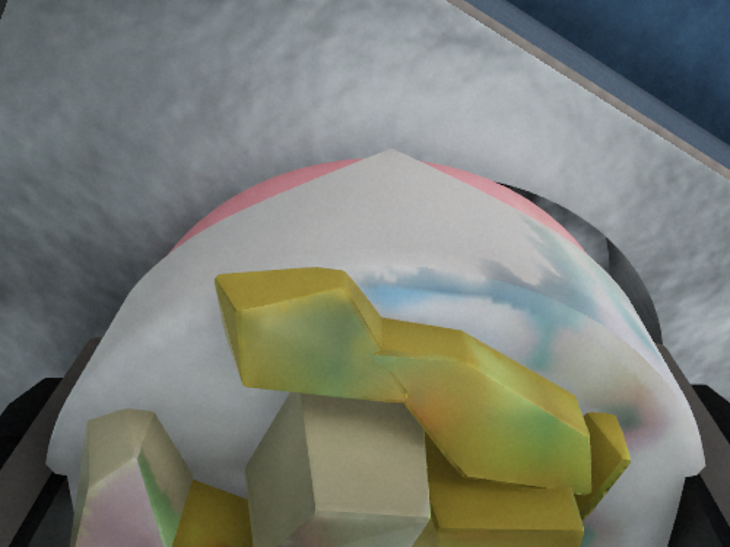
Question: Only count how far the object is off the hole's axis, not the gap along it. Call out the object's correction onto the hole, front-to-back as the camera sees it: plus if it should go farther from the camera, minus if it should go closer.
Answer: +5.5 mm

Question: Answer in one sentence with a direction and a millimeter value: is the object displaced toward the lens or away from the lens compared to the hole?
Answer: It is displaced 5.5 mm toward the lens.

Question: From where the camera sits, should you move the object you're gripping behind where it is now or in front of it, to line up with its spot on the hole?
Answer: Behind

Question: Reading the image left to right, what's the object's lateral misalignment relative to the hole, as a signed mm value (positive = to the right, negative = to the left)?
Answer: -6.1 mm

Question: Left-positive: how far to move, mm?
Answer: -6.1 mm
